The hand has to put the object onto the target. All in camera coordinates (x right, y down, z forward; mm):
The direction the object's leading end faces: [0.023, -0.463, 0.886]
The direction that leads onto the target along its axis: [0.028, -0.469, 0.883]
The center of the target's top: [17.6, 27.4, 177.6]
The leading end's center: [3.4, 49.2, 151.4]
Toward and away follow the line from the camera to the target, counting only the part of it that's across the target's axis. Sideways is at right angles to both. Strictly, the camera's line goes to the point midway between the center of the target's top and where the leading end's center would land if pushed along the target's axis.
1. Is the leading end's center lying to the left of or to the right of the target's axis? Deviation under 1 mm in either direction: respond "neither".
left
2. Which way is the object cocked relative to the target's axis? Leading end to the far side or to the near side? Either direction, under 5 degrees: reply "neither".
neither
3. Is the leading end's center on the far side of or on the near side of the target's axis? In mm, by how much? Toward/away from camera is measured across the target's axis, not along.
6.1 mm to the far side
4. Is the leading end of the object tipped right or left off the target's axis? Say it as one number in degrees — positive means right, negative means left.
0
